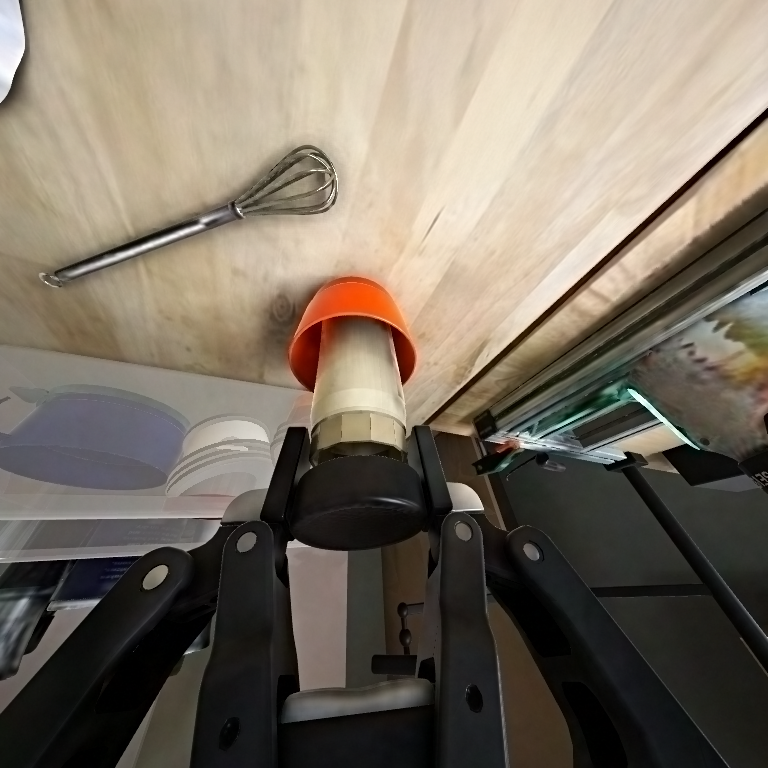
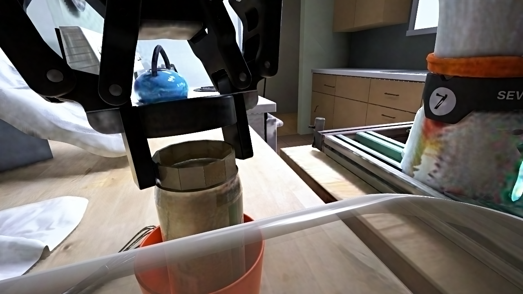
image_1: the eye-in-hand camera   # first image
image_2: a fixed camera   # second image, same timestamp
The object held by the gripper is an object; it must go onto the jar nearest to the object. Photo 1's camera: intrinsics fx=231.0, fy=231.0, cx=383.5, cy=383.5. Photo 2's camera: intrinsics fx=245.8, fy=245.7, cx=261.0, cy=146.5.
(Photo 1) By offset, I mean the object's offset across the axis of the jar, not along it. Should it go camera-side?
No.
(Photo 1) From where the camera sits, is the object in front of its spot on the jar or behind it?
in front
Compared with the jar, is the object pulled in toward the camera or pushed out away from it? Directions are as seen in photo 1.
Pulled in
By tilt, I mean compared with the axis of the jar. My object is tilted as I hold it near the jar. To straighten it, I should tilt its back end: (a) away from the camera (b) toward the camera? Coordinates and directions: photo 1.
a
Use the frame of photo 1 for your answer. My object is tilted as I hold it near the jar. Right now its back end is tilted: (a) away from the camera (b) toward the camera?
b
